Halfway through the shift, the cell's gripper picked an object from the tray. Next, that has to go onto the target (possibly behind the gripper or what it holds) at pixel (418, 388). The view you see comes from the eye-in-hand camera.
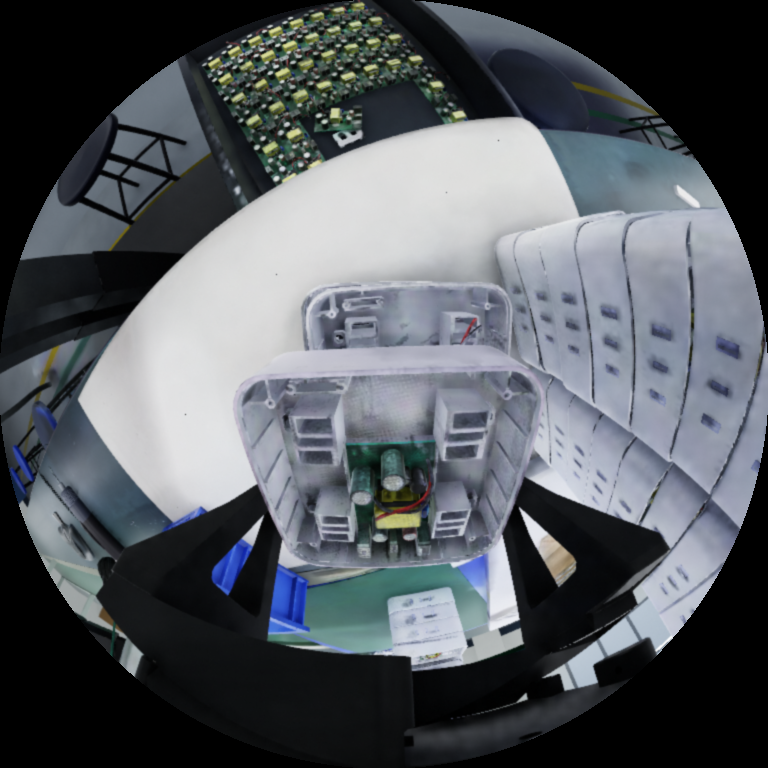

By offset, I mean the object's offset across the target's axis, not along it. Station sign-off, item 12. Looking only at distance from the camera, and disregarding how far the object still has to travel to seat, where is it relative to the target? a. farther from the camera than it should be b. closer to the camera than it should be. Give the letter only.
a
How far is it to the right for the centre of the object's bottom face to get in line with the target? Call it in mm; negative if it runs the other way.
+21.2
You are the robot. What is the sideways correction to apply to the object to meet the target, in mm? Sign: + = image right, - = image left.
+21.2 mm
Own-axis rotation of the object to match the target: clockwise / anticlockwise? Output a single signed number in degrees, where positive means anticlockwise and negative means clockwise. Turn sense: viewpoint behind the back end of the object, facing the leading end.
+1
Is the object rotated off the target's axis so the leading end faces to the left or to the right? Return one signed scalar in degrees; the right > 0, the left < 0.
+5
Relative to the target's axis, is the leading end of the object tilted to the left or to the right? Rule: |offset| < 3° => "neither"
right
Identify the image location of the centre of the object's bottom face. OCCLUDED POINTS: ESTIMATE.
(390, 459)
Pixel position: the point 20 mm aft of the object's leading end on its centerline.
(392, 494)
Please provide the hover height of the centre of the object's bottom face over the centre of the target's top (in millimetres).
23.7 mm
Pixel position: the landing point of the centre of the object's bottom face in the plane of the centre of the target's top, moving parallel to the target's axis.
(385, 429)
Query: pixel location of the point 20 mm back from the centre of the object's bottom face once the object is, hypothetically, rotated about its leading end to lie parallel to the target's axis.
(397, 493)
